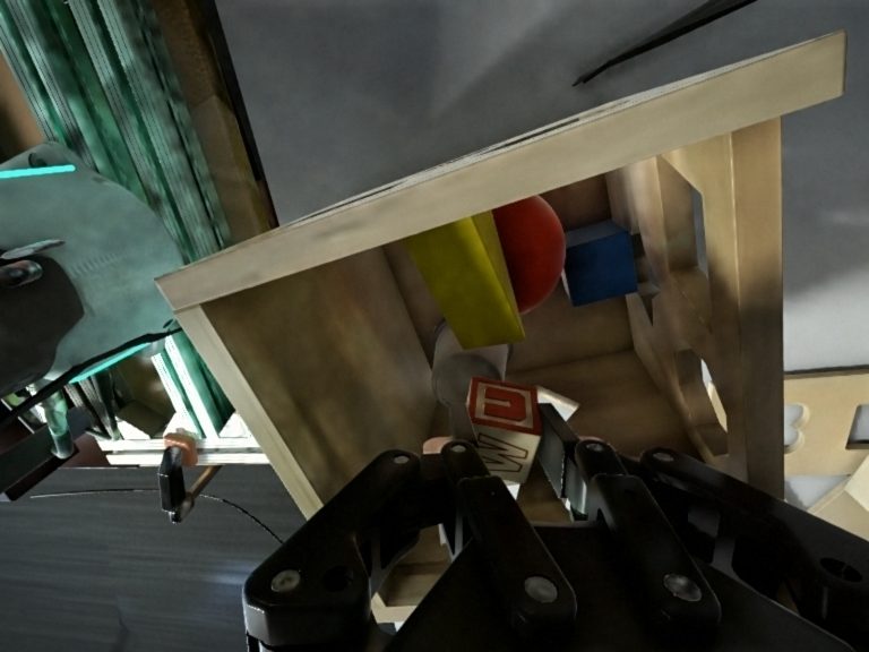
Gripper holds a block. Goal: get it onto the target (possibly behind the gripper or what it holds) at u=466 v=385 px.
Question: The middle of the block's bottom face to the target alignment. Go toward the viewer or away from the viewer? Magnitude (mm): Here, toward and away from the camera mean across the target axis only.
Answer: 1 mm away

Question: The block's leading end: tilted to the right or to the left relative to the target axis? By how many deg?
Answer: 0°

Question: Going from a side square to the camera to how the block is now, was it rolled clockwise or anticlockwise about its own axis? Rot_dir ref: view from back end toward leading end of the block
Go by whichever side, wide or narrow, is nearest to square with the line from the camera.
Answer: clockwise

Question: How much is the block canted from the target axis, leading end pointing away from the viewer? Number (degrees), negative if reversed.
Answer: -5

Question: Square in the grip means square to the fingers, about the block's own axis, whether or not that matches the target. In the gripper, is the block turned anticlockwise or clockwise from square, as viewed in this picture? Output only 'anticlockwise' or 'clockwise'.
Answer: clockwise
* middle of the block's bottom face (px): (498, 405)
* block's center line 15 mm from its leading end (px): (497, 428)
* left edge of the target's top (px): (430, 382)
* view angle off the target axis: 34°
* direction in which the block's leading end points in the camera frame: [0.15, -0.50, 0.85]
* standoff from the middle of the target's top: 16 mm
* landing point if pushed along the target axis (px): (498, 386)
